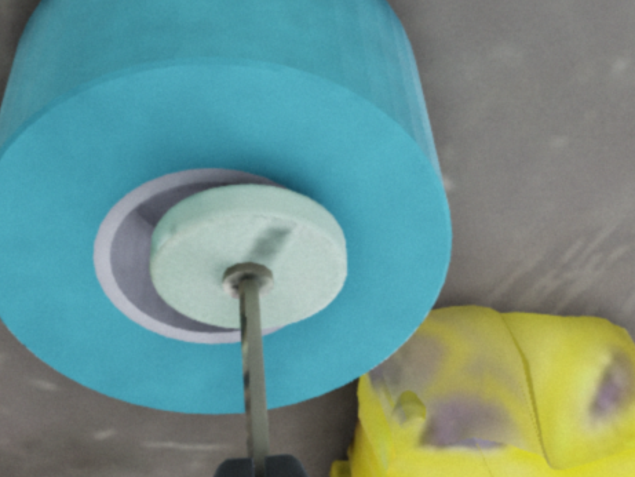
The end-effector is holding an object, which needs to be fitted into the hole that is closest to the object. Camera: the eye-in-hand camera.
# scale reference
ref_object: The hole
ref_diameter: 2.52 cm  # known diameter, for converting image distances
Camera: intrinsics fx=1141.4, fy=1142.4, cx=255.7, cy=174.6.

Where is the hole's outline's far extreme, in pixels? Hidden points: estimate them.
(213, 333)
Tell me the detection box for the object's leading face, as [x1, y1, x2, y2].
[151, 181, 345, 298]
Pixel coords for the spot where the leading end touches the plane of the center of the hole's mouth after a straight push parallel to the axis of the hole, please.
(248, 228)
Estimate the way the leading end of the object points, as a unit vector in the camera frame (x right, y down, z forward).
[0.00, -0.76, 0.65]
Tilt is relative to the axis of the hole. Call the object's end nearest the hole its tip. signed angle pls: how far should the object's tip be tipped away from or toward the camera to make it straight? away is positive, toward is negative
+10.7°
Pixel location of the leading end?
(248, 244)
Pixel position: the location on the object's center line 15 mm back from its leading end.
(248, 353)
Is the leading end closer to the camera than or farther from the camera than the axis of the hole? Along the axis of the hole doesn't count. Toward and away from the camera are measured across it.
closer
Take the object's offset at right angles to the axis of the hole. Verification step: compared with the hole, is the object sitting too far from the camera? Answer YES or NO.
NO
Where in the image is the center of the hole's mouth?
(212, 261)
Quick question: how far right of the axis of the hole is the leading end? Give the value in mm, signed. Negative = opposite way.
4.3
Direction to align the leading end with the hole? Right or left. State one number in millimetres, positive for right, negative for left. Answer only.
-4.3
